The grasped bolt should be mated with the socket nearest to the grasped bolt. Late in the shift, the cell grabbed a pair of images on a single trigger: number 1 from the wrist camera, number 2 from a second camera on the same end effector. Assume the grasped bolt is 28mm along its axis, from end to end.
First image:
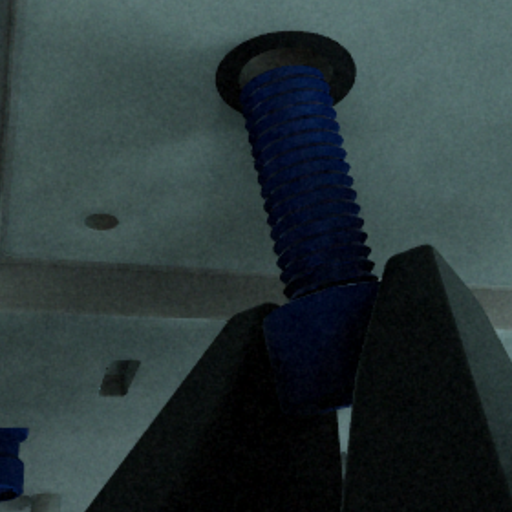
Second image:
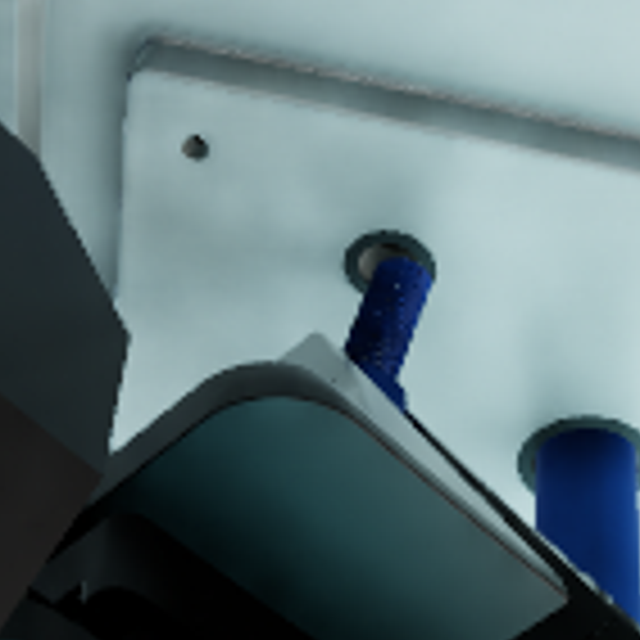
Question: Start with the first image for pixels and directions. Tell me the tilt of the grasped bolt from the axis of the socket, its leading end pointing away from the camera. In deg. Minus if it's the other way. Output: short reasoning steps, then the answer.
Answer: If it were straight, the grasped bolt would be seen about 52° from end-on
It's seen about 64° from end-on
Its tail end leans 64 - 52 = 12° further from the camera, so its leading end points nearer to the camera
Answer: -12
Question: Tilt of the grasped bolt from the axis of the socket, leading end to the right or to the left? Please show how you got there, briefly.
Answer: Leading end at (283, 88)
20 mm back along its center line: (334, 300)
If it were straight, that would be at (305, 289)
The difference has a component of 28.4 px to the right
At about 12.22 px/mm, that's 28.4 / 12.22 = 2.3 mm
Its tail end leans asin(2.3 / 20) = 7° that way, so its leading end points to the left
Answer: left
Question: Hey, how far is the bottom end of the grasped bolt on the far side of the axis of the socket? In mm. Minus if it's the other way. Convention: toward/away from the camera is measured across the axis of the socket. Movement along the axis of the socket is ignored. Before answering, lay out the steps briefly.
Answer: The first image: leading end at (283, 88), socket at (286, 79)
The second image: leading end at (403, 277), socket at (389, 268)
Let g be the gap along the axis, d the offset away from the first image's camera, and s the offset to the right in the first image
s ≈ -0.4 mm
In the first image it looks 0.8 mm out along the axis: 0.78 g + 0.62 d = 0.8
In the second image it looks 2.1 mm across the axis (right is positive): -0.95 d + 0.32 s = 2.1
Solving: g = 2.9 mm, d = -2.3 mm
Answer: -2.3
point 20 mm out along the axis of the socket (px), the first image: (307, 270)
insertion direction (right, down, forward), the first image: [-0.12, -0.89, 0.44]
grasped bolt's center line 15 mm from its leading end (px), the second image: (372, 358)
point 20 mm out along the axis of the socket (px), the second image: (372, 363)
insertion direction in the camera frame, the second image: [0.09, -0.54, 0.83]
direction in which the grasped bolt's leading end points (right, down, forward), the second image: [0.26, -0.65, 0.72]
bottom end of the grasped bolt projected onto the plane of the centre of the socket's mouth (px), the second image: (405, 264)
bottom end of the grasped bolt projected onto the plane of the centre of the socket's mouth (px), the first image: (280, 63)
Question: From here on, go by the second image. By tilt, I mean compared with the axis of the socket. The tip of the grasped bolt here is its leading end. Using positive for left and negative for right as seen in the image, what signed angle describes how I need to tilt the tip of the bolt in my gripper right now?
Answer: 9°
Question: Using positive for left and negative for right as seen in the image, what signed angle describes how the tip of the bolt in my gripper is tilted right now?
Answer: -9°
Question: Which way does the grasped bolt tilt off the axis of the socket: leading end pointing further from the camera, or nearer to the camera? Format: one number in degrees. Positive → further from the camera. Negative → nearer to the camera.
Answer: -10
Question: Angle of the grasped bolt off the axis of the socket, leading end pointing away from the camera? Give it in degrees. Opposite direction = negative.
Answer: -10
